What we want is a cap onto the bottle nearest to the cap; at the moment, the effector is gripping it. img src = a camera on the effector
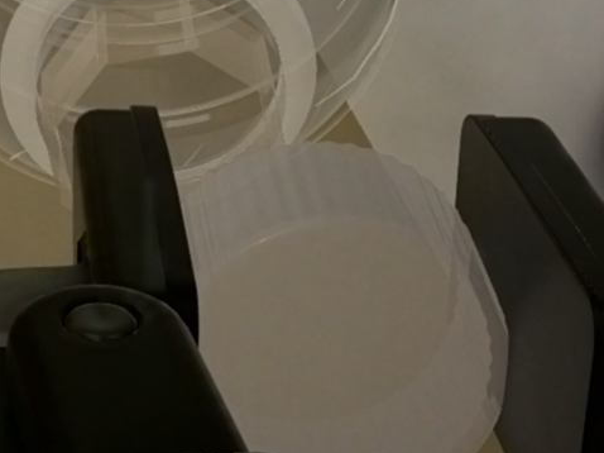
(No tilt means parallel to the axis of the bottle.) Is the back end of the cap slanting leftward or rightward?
It slants rightward.
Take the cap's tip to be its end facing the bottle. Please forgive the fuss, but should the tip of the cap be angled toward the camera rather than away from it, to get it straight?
Yes
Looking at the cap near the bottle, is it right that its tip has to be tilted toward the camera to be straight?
Yes
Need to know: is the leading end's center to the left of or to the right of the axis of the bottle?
right
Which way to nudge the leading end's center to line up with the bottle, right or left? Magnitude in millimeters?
11.0 mm left
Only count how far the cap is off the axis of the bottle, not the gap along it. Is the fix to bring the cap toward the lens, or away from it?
Toward the lens, 4.9 mm.
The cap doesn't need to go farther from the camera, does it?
No, it doesn't.
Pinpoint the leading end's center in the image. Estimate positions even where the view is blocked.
[310, 293]
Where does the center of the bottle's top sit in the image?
[164, 145]
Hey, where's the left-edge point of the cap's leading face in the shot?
[144, 318]
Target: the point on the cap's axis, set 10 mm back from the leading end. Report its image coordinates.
[328, 354]
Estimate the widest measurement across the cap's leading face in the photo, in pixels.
338
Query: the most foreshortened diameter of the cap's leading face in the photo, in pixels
296
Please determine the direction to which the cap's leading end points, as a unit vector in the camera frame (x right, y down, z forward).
[0.00, -0.31, 0.95]
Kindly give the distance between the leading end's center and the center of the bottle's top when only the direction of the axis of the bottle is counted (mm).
18.9
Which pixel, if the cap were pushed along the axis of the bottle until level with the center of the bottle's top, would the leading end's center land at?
[285, 171]
